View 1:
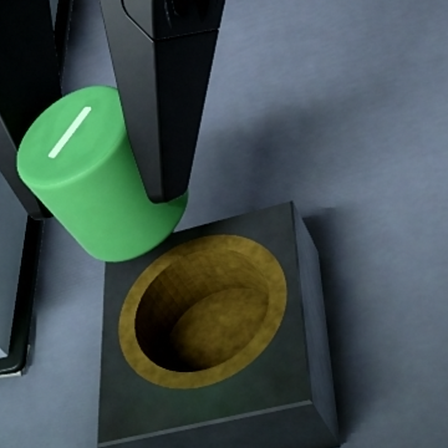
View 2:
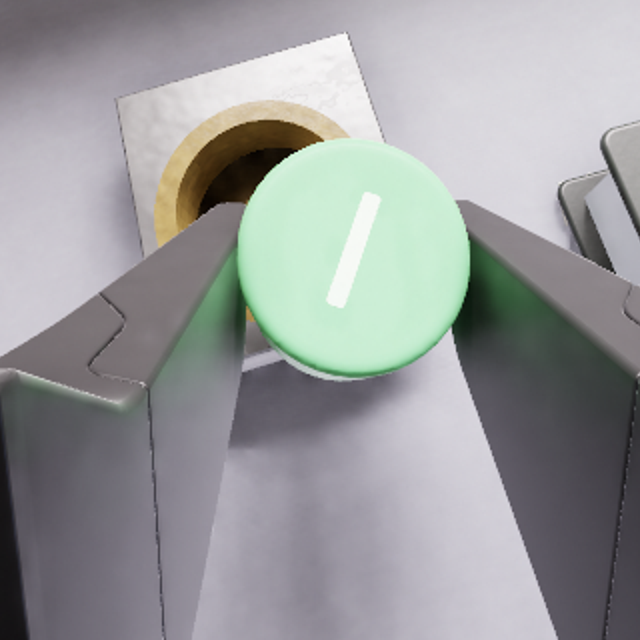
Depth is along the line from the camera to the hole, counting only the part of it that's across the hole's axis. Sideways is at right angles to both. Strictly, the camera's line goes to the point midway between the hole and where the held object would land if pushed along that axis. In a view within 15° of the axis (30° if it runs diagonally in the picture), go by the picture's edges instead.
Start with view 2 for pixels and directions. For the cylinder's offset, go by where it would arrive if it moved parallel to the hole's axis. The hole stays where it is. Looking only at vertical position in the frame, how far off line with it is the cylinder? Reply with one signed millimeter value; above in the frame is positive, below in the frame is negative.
-16 mm

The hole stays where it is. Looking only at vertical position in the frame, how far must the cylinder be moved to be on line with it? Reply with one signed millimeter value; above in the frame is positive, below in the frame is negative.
+16 mm

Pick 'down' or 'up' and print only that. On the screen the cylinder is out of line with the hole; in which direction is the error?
down

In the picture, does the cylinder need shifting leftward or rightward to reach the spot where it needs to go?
It needs shifting leftward.

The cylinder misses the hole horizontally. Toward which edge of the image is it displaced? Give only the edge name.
right

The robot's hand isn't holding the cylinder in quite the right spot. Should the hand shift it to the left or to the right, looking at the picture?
It should shift it to the left.

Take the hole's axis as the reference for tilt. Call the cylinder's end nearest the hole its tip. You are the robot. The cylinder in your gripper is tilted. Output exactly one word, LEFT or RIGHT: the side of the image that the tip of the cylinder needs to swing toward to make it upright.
RIGHT

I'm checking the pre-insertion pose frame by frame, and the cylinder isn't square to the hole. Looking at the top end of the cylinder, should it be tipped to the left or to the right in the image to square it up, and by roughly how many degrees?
To the left, about 6°
